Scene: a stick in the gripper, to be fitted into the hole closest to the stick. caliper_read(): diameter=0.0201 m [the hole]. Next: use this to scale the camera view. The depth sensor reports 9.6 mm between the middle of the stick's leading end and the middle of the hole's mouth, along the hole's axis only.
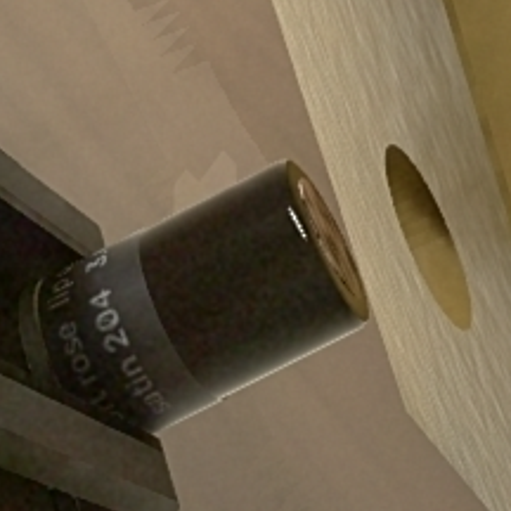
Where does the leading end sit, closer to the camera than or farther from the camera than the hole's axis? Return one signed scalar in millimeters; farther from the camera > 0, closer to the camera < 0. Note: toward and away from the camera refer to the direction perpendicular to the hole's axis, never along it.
-3.9
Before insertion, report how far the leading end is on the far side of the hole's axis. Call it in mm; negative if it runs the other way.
-3.9
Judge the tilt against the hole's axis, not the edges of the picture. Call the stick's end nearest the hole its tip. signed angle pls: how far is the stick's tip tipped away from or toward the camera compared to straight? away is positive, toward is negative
-19°
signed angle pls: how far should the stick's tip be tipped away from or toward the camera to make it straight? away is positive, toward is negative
+19°
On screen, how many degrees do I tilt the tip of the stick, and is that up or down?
4°, down
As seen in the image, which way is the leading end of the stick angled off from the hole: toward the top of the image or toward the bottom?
top
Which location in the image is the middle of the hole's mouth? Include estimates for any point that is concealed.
[426, 236]
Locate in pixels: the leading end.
[332, 237]
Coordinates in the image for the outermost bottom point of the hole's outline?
[465, 330]
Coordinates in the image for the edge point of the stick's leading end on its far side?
[344, 231]
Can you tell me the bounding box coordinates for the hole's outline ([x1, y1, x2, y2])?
[384, 144, 472, 330]
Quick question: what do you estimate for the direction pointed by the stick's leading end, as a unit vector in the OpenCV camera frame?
[0.89, -0.46, -0.06]
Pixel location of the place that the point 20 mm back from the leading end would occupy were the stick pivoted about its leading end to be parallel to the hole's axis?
[137, 318]
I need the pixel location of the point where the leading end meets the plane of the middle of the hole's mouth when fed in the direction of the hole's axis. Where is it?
[420, 200]
